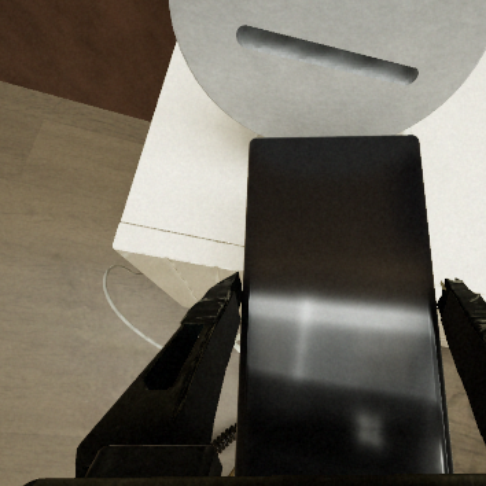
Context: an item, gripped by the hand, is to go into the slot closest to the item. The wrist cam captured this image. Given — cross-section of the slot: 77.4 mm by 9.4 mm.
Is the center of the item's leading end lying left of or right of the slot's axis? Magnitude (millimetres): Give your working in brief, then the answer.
Leading end at [333, 138], slot at [333, 58]
Gap along the axis ≈ 24.0 mm
Pushed straight in, it lands at [332, 93]
Its miss has a component of 2.1 px left
Scale that way ≈ 2.29 px/mm
Offset = 2.1 / 2.29 = 0.9 mm
Answer: left, 0.9 mm

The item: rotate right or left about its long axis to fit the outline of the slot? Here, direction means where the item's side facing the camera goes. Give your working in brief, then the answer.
Across its leading end, its midline runs from [251, 139] to [415, 136]
Matched to the slot, that would run from [250, 123] to [406, 150]
So it's rolled about 16° left
Answer: right

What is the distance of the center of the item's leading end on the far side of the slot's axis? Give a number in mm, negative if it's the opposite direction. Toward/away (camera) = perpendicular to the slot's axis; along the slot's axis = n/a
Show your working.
Leading end at [333, 138], slot at [333, 58]
Gap along the axis ≈ 24.0 mm
Pushed straight in, it lands at [332, 93]
Its miss has a component of 34.4 px away from the camera
Scale that way ≈ 1.93 px/mm
Offset = 34.4 / 1.93 = 17.8 mm
Answer: 17.8
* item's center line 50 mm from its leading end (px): [336, 244]
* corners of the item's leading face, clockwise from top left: [250, 135], [418, 131], [413, 141], [253, 144]
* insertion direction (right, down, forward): [-0.01, -0.97, 0.22]
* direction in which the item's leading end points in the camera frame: [-0.01, -0.97, 0.23]
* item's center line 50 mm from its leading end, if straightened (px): [336, 244]
